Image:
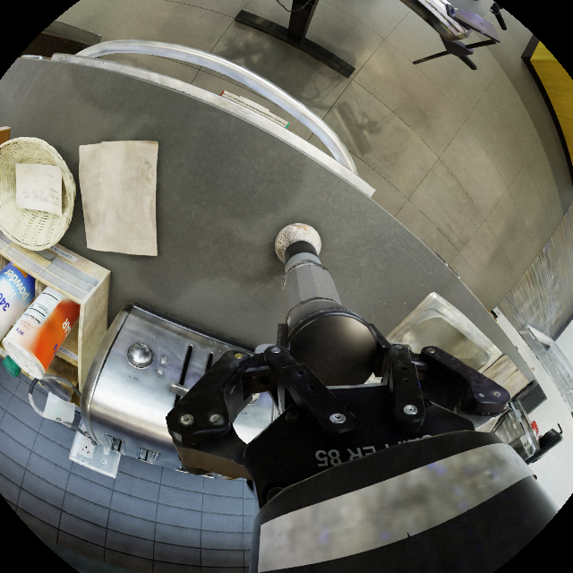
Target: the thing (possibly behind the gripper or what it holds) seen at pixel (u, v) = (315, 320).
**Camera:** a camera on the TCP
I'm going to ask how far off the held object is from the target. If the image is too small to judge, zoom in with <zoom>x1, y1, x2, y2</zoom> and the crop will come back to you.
<zoom>230, 250, 400, 420</zoom>
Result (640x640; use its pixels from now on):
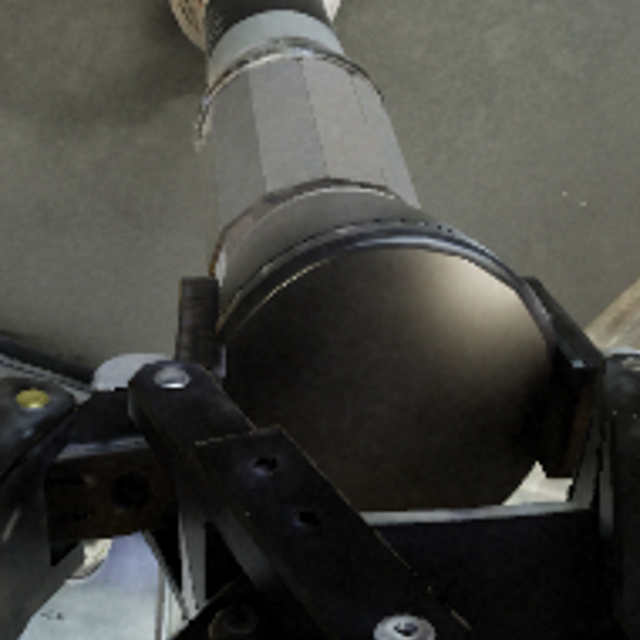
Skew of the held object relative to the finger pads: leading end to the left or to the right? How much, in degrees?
right, 1 deg
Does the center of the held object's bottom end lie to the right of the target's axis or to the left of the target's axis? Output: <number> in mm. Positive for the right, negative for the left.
2.0
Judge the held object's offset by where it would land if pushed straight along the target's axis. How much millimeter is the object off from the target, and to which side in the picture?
2.0 mm to the right
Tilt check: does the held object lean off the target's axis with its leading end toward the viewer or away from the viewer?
away
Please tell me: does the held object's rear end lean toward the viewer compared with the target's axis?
yes
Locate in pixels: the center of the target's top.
x=322, y=265
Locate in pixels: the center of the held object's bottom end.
x=339, y=303
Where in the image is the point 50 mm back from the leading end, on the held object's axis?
x=381, y=410
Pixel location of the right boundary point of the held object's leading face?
x=455, y=274
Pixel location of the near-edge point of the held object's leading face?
x=311, y=190
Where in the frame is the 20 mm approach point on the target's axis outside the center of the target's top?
x=336, y=333
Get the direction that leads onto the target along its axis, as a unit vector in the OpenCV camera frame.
[-0.06, -0.58, 0.81]
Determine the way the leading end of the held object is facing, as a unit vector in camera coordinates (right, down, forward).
[0.00, -0.17, 0.99]
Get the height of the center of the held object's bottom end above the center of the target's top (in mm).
12.2 mm
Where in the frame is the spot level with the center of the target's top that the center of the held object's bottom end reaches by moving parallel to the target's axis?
x=330, y=263
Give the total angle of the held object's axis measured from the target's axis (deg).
26 deg
